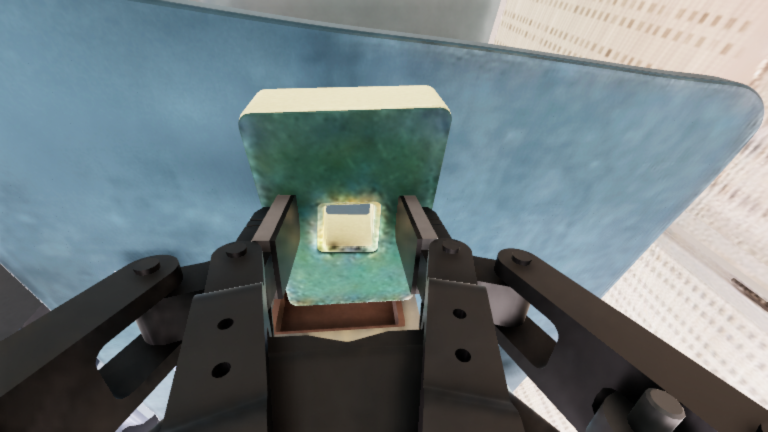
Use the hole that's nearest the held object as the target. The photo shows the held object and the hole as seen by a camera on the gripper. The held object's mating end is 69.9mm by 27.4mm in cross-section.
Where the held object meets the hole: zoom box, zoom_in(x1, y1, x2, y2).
zoom_in(120, 40, 480, 400)
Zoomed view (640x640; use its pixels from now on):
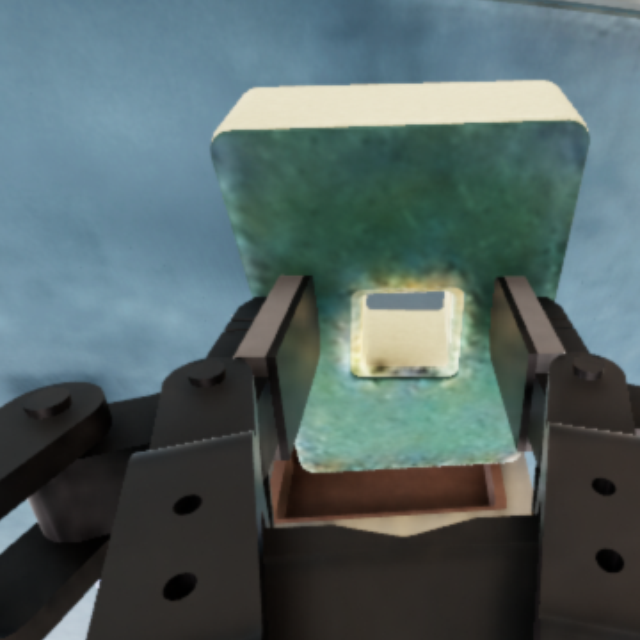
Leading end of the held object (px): (412, 434)
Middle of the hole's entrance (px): (389, 473)
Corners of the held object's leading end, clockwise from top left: (317, 407), (502, 400), (514, 464), (306, 475)
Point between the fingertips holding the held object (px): (406, 323)
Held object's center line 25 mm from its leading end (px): (411, 383)
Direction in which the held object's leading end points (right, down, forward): [-0.05, 0.78, 0.63]
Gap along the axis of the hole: 17 mm
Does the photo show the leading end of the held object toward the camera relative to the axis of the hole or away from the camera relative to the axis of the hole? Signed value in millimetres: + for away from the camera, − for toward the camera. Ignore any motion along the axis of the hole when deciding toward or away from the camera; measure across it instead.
3
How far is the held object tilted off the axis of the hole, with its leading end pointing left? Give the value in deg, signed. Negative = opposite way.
-1
